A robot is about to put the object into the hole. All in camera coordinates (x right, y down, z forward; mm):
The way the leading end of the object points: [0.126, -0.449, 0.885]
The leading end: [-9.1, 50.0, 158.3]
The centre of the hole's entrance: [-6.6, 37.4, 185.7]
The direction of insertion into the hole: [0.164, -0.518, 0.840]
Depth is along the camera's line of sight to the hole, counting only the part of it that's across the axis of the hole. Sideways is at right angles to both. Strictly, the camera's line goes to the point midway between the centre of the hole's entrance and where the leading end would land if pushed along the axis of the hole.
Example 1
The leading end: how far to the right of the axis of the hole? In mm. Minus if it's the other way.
1.6
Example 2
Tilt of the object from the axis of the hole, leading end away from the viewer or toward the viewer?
Away
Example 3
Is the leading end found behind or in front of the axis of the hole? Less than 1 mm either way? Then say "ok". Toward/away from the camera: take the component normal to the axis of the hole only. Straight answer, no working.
In front
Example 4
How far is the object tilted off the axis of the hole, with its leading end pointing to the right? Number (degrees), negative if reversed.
-1
